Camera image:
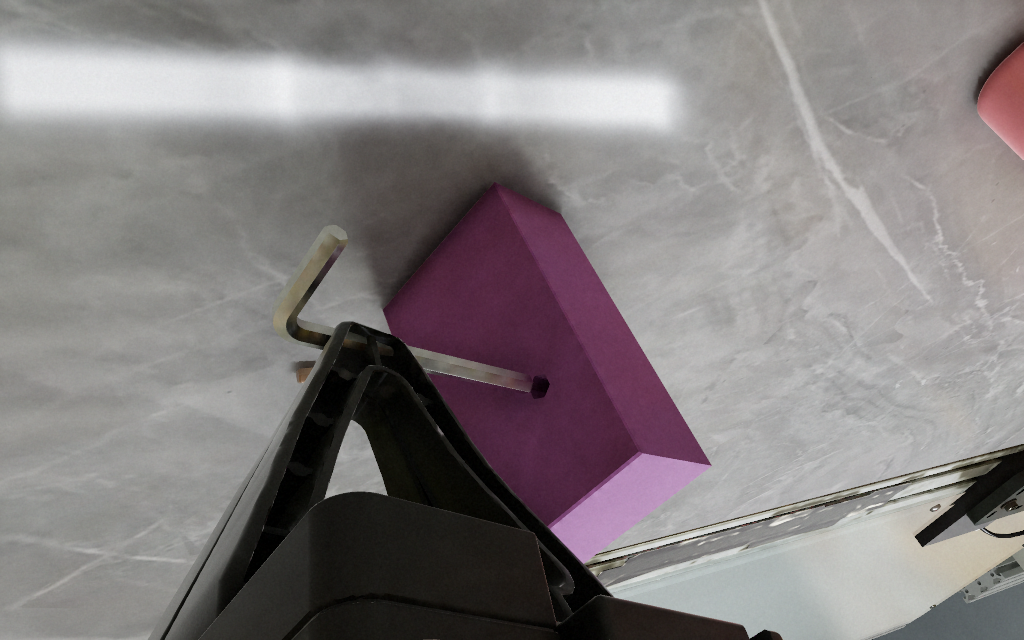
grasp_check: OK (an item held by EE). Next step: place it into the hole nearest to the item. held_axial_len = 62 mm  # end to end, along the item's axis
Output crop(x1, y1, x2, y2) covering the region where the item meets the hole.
crop(440, 310, 600, 470)
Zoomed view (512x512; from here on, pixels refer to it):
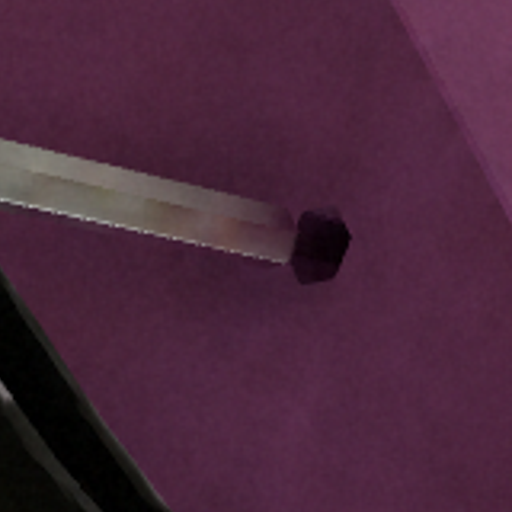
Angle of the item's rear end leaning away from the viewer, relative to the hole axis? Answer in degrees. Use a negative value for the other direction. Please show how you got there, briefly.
Leading end at [281, 239]
20 mm back along its center line: [54, 184]
If it were straight, that would be at [71, 188]
The difference has a component of 18.8 px away from the viewer
At about 10.39 px/mm, that's 18.8 / 10.39 = 1.8 mm
Its rear end leans asin(1.8 / 20) = 5° that way, so its leading end points toward the viewer
So: 5
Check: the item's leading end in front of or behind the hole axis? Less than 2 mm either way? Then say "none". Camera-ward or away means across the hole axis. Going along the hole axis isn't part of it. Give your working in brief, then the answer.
Leading end at [281, 239], hole at [318, 245]
Gap along the axis ≈ 3.5 mm
Pushed straight in, it lands at [315, 247]
Its miss has a component of 2.3 px away from the viewer
Scale that way ≈ 10.52 px/mm
Offset = 2.3 / 10.52 = 0.2 mm
So: none
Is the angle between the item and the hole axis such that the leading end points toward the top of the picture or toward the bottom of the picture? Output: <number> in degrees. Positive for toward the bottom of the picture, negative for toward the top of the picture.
0
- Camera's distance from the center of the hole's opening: 18.0 cm
